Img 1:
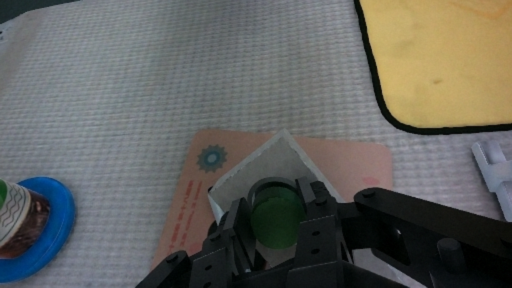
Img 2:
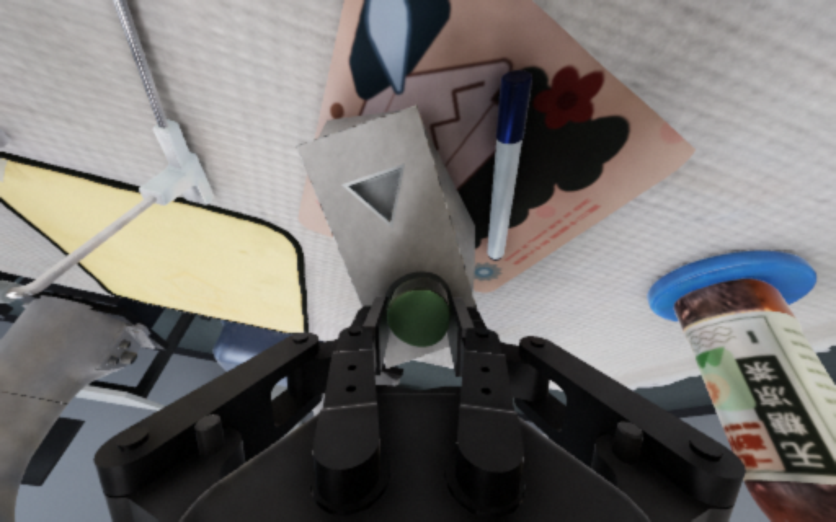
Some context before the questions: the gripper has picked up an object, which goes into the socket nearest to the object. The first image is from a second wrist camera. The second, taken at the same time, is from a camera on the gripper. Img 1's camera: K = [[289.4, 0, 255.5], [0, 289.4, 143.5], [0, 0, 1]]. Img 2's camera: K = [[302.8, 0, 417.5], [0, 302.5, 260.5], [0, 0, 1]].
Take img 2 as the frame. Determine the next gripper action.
Tilt the object's tail end 5.7° right, pivoting on its leading end. Shift the object 0.8 mm left and 1.6 mm away from the camera. Then guide it straight in.
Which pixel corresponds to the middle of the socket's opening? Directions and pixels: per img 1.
(277, 205)
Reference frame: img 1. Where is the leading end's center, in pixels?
(277, 210)
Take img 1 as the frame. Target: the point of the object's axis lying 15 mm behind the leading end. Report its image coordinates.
(277, 221)
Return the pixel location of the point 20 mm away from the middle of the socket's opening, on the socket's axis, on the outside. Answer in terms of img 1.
(274, 222)
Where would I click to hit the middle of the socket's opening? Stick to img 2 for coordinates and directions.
(419, 304)
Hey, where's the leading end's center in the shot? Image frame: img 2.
(420, 303)
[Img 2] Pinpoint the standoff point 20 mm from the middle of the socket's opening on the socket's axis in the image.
(422, 320)
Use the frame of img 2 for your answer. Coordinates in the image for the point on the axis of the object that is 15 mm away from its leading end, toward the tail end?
(420, 315)
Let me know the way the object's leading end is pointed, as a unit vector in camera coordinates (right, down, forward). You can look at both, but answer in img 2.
[0.01, -0.26, 0.96]
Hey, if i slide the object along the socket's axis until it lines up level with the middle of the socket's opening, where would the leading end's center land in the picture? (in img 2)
(419, 301)
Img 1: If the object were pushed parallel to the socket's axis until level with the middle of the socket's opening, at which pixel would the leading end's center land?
(277, 208)
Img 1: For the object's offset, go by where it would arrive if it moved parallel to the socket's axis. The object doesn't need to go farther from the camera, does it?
No, it doesn't.
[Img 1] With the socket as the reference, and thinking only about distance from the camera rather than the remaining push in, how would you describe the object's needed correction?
Closer to the camera
